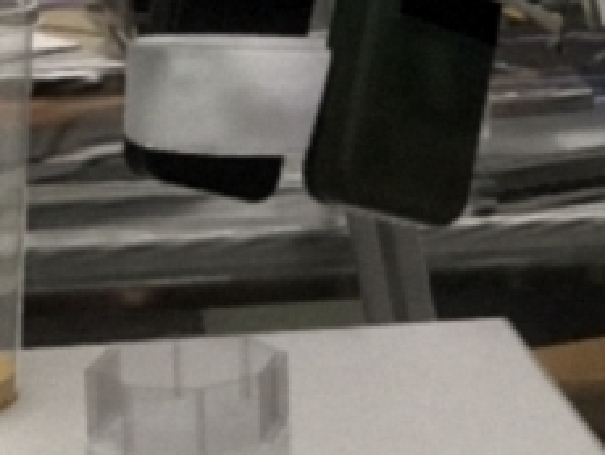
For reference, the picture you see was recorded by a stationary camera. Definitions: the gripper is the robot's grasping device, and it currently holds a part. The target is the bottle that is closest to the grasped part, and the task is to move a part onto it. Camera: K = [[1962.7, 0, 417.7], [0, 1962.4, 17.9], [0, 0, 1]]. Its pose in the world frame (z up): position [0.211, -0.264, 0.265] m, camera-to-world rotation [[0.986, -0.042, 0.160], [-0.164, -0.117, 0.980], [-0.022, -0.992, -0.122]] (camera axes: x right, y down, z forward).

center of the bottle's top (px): (186, 360)
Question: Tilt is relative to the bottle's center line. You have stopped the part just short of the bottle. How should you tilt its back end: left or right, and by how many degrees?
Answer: Left, 3°
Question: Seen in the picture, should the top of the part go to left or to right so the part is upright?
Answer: left
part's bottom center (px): (250, 142)
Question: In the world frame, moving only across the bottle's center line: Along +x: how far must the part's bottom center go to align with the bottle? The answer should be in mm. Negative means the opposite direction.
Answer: -8.4
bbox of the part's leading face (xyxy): [123, 130, 376, 156]
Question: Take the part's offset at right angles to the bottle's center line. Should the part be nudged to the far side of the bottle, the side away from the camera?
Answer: Yes
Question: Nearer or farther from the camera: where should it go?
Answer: farther
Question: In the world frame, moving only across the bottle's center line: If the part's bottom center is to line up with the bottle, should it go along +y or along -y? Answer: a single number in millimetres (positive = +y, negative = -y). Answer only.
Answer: 3.5
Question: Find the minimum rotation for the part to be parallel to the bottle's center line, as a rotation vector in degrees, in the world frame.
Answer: [4, -4, 0]
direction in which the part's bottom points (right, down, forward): [-0.03, 1.00, 0.03]
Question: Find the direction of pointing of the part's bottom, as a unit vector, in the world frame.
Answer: [-0.07, -0.08, -0.99]
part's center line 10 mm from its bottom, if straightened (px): (248, 58)
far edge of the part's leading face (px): (247, 131)
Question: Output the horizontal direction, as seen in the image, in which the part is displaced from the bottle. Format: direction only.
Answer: right
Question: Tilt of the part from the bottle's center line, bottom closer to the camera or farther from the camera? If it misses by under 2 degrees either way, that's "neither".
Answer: closer
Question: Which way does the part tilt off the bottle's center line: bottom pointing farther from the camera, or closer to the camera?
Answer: closer
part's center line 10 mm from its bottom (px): (253, 58)
